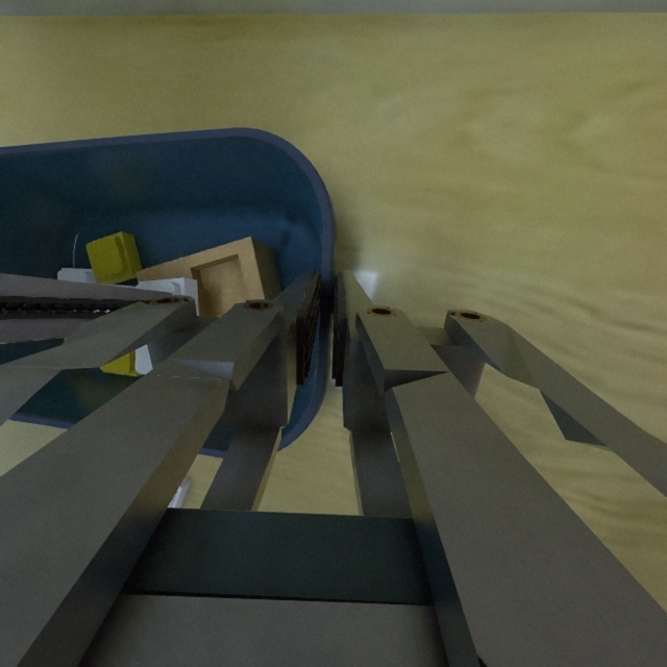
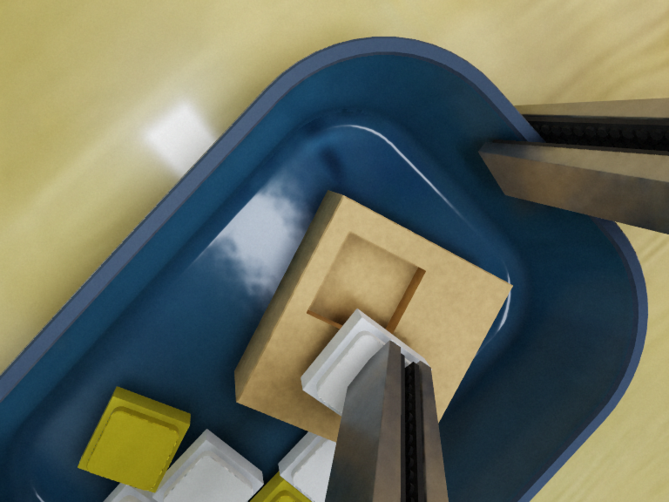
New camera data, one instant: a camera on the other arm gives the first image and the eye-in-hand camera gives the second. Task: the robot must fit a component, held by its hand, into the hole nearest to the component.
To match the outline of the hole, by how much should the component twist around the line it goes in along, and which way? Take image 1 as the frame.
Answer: Anticlockwise, 10°.
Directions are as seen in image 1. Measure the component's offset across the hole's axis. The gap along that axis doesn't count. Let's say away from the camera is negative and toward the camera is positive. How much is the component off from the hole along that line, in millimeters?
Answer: -19.8 mm
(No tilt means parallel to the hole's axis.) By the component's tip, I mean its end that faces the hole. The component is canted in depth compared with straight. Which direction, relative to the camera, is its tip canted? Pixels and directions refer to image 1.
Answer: Toward the camera
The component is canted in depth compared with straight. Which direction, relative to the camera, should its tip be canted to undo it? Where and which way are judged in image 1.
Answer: Away from the camera
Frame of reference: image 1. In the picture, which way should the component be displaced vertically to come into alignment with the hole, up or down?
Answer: Up
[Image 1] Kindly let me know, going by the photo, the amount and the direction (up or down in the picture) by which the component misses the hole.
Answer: Down, 14.9 mm
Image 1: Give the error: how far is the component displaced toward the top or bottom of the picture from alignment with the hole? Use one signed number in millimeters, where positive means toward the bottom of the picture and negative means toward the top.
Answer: +14.9 mm
